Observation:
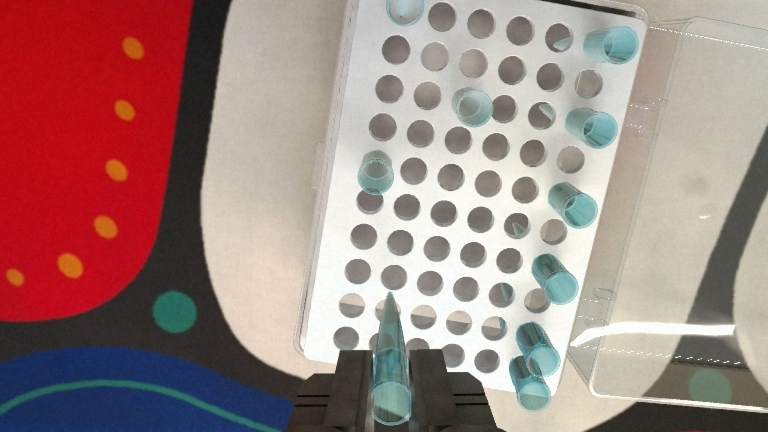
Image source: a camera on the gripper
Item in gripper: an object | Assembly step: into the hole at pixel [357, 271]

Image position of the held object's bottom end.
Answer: (390, 293)
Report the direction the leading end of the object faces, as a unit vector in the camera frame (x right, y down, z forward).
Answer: [0.00, -0.20, 0.98]
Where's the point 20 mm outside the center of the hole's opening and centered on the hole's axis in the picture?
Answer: (355, 295)
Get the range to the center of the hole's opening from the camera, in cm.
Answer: 21.5 cm
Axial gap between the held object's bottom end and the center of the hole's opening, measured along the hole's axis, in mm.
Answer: 1.8 mm
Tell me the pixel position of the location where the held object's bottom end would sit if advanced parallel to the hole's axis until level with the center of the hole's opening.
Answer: (389, 291)
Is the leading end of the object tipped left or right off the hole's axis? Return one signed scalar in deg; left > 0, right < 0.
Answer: -1
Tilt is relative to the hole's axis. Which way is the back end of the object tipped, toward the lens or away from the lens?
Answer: Toward the lens
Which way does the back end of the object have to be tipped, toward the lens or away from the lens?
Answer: Away from the lens
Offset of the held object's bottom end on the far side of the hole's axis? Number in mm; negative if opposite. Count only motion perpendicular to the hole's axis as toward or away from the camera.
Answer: 5.9
